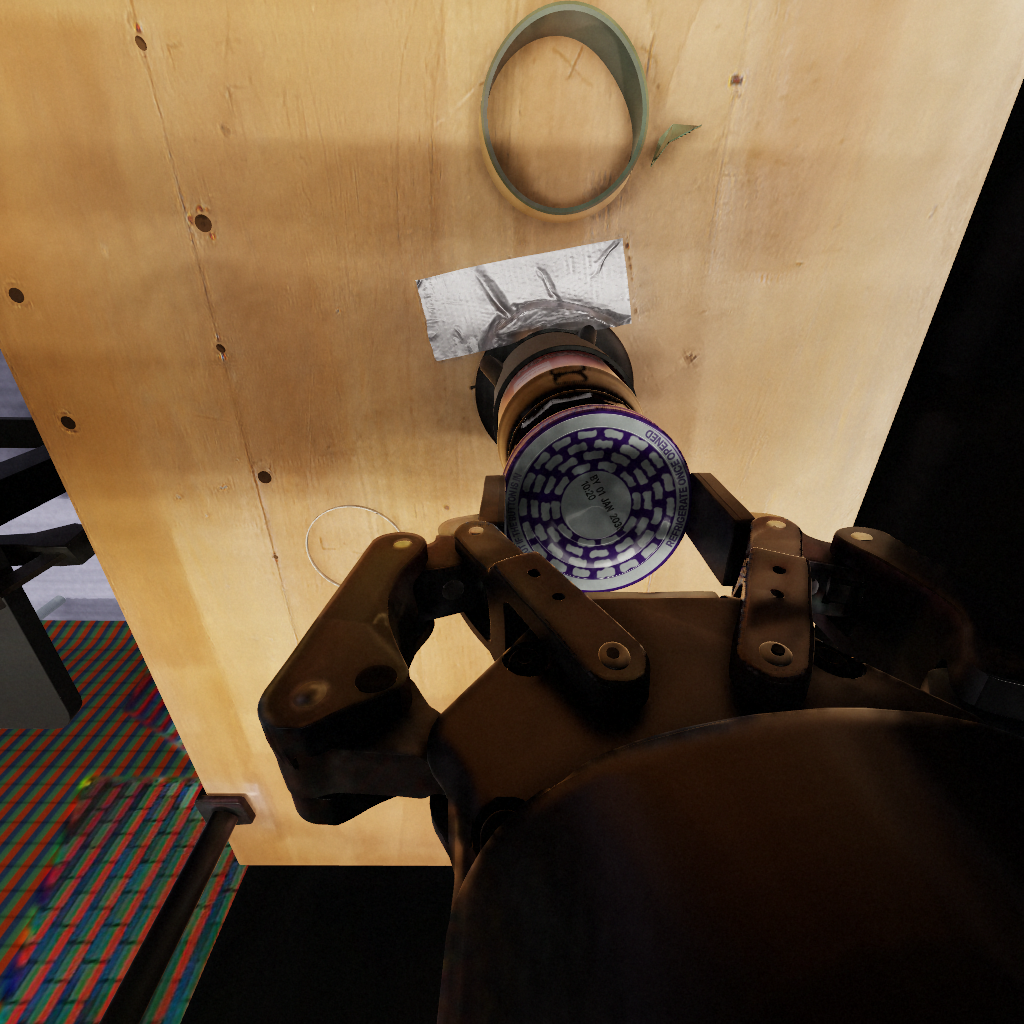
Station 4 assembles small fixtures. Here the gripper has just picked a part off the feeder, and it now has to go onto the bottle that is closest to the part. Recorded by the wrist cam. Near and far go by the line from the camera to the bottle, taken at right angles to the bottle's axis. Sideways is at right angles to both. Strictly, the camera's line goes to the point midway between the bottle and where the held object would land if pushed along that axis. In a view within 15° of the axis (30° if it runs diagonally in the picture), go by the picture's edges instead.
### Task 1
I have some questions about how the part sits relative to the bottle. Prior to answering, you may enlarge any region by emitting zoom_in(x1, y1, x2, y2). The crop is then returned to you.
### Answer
zoom_in(380, 320, 750, 690)
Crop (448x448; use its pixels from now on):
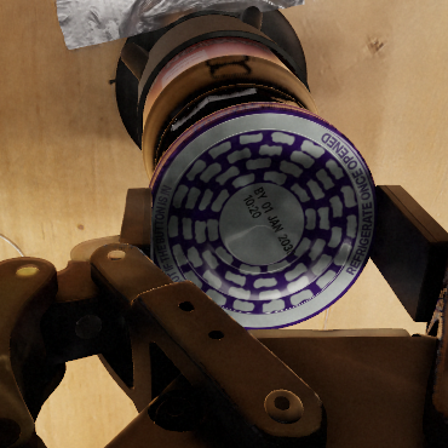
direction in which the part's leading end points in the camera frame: [-0.01, -0.30, 0.96]
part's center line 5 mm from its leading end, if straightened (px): (260, 225)
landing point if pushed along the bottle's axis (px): (243, 175)
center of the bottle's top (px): (243, 179)
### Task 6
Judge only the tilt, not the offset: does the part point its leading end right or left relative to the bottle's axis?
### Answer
left
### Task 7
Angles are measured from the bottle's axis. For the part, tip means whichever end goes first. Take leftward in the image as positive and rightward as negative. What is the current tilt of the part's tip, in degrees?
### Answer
4°
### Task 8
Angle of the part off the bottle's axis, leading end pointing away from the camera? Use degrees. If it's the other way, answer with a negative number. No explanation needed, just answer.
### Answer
10
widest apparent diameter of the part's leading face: 231 px
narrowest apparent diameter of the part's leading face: 216 px
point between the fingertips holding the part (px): (256, 209)
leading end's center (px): (257, 217)
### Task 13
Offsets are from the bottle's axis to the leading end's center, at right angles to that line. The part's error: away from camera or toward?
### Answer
Toward the camera.
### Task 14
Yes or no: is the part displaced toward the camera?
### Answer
Yes
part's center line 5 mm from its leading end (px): (260, 222)
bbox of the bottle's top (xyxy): [157, 93, 329, 255]
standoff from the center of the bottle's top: 33.2 mm
